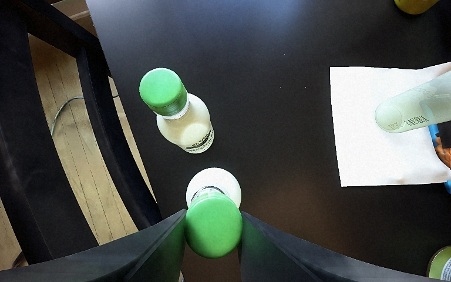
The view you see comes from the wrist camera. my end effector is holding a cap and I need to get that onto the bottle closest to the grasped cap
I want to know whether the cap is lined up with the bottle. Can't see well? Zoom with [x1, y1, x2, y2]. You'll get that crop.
[160, 150, 260, 250]
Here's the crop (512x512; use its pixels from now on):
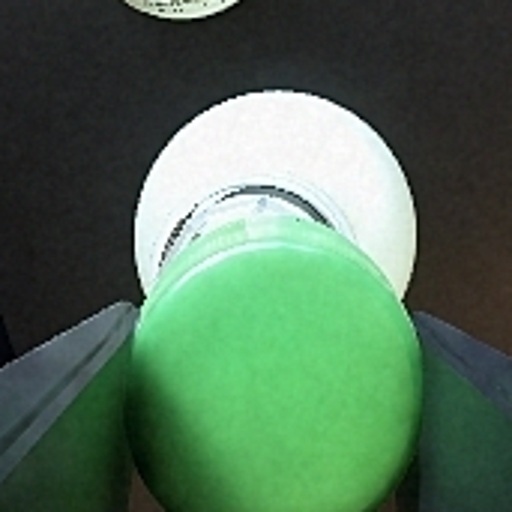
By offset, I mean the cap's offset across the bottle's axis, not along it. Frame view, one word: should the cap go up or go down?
up
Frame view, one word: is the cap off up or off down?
down
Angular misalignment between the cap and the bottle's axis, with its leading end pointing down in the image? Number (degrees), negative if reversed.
0
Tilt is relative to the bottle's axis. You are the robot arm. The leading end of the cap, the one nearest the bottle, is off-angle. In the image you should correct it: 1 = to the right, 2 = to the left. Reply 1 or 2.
1
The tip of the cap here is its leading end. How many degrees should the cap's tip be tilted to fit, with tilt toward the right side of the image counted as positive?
5°
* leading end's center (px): x=270, y=350
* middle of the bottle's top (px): x=244, y=301
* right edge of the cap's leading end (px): x=402, y=348
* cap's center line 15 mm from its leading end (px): x=276, y=391
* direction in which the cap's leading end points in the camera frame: [-0.09, 0.15, 0.99]
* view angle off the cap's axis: 12°
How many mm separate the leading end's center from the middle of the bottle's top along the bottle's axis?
Can't tell exactly when looking along the axis: roughly 5 to 17 mm. A side view would help.
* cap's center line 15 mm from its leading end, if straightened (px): x=260, y=389
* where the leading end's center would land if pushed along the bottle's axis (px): x=276, y=328
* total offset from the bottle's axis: 4.4 mm
